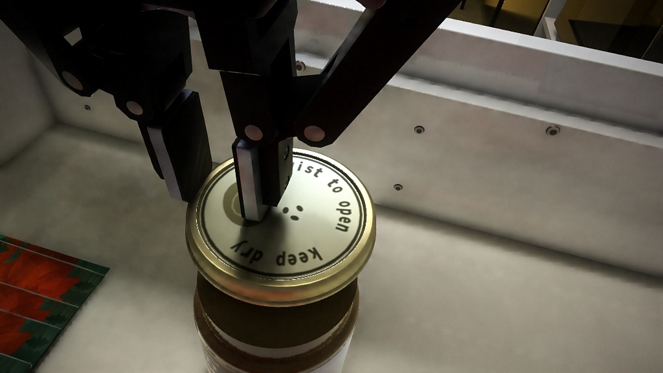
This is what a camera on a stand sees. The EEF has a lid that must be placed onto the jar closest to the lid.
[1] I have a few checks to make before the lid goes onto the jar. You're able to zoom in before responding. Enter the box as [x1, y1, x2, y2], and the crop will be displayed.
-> [110, 23, 460, 373]
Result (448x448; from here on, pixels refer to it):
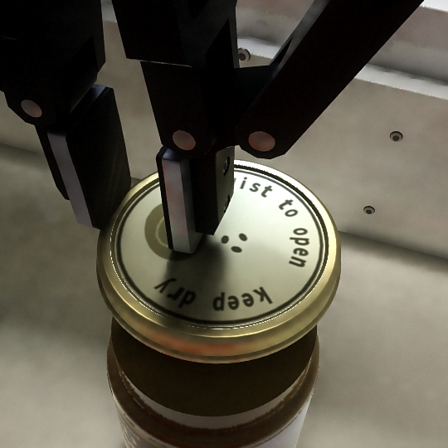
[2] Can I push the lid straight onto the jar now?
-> No. Move the lid 7.6 mm closer to the camera. Then guide it straight on.
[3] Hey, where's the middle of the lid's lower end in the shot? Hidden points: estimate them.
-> (222, 254)
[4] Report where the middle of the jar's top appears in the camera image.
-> (216, 316)
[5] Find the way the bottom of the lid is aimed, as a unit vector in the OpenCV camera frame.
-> [-0.10, 0.69, 0.71]
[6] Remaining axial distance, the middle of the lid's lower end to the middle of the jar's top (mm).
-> 22.8 mm
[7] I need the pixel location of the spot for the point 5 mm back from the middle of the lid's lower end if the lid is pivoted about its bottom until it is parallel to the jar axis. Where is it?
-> (222, 243)
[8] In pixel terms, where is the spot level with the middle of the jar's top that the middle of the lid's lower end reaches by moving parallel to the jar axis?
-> (220, 297)
